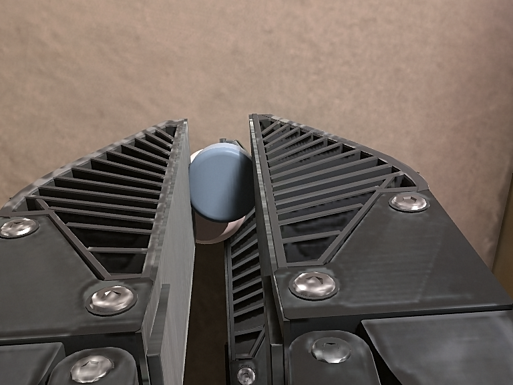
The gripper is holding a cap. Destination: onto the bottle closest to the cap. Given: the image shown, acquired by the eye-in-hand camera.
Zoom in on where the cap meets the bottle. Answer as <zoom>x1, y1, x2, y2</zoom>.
<zoom>90, 50, 330, 290</zoom>
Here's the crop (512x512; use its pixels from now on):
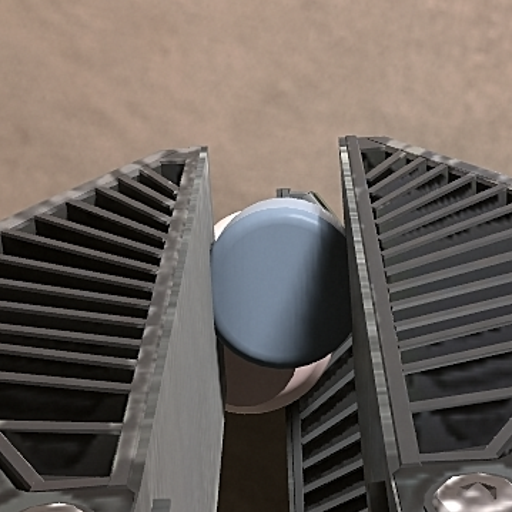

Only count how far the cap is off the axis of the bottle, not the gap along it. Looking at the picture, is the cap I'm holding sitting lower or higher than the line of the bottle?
higher

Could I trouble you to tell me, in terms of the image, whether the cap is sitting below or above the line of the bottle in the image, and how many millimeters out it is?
Above, 8.9 mm

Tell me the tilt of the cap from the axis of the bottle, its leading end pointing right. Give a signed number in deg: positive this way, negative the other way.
1
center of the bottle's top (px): [243, 353]
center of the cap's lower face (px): [284, 270]
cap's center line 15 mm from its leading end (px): [282, 290]
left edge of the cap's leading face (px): [211, 270]
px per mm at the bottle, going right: 9.6
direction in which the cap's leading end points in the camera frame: [-0.04, -0.15, 0.99]

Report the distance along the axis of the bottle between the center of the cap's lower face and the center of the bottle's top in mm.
Can't tell exactly from nearly end-on: probably 0 to 9 mm. A look from the side would help.
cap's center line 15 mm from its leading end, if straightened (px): [283, 290]
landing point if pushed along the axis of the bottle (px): [284, 269]
